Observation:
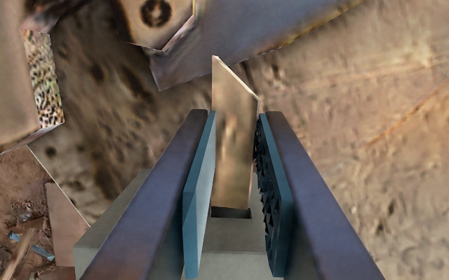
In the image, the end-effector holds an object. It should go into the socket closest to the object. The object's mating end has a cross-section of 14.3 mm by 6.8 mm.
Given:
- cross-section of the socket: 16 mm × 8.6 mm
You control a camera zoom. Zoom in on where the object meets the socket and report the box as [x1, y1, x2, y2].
[100, 30, 330, 260]
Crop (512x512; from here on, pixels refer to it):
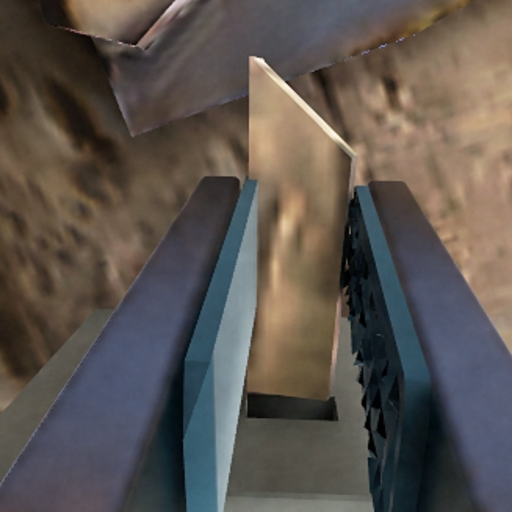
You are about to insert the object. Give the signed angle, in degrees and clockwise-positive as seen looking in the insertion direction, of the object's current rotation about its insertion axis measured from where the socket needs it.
+13°
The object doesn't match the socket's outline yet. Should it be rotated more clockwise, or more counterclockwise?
It should be rotated more counterclockwise.
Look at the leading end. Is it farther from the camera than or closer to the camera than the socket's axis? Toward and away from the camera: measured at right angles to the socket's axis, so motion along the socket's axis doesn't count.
closer
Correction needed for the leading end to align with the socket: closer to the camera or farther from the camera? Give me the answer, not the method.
farther
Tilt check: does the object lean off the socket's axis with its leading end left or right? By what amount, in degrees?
0 deg
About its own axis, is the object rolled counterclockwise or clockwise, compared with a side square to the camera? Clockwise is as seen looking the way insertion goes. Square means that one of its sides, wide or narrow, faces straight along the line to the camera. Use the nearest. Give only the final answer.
clockwise
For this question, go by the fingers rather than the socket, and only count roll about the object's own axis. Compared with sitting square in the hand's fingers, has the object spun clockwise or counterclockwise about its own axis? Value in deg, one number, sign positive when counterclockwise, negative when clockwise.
-11
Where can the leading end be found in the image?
(291, 387)
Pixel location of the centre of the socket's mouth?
(291, 406)
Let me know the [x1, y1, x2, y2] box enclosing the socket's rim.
[244, 393, 338, 421]
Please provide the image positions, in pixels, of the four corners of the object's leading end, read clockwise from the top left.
(257, 373), (334, 384), (327, 403), (246, 390)
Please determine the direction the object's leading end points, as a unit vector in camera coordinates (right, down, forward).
[-0.04, 0.97, 0.24]
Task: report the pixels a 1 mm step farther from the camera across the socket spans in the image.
2.8
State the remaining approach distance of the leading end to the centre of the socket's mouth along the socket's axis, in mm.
5.5 mm
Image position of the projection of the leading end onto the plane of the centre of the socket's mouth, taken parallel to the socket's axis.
(289, 416)
